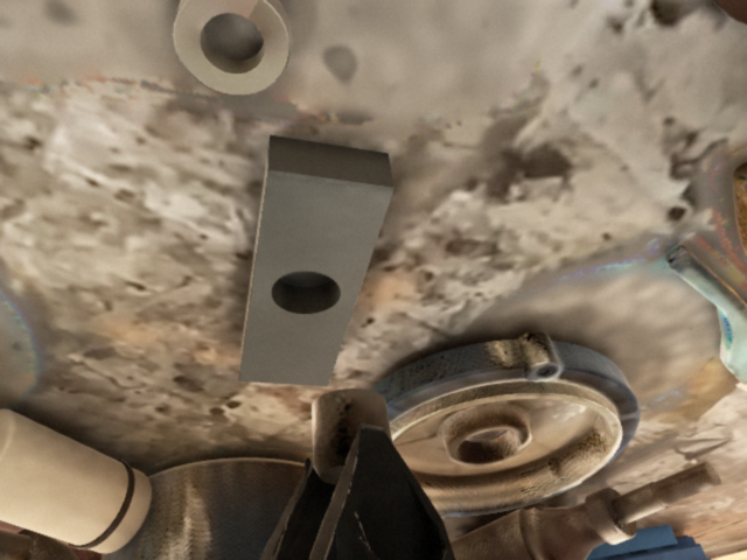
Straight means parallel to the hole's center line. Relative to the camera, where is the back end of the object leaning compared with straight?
Away from the camera
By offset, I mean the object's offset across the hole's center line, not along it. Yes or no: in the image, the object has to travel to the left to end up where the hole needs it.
Yes
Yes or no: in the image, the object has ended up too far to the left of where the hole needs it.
No
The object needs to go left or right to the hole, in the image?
Left
